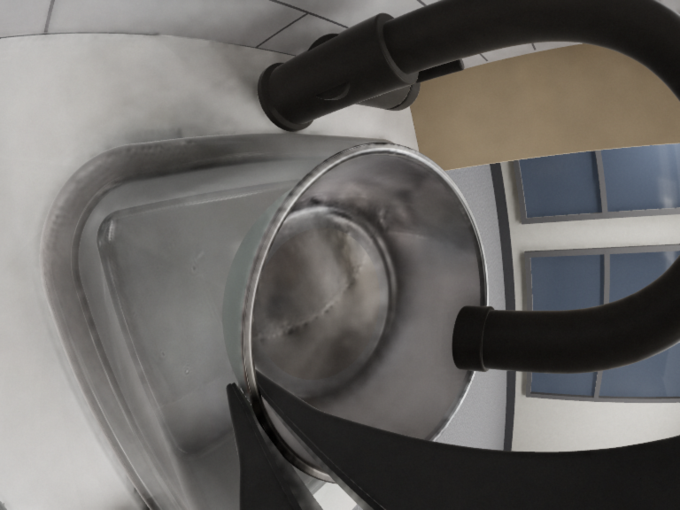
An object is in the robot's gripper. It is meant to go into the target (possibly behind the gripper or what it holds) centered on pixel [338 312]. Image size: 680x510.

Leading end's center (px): (324, 305)
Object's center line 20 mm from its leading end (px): (354, 310)
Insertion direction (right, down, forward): [-0.77, 0.04, 0.64]
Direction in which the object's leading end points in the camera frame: [-0.63, 0.00, 0.77]
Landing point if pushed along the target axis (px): (305, 303)
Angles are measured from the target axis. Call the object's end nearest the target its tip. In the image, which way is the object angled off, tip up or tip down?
Tip up
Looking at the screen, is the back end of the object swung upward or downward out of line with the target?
downward
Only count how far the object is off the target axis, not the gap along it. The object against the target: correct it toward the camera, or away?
away
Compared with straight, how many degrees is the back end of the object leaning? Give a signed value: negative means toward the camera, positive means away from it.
-10.3°
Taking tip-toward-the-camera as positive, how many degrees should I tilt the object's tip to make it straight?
10.3 degrees
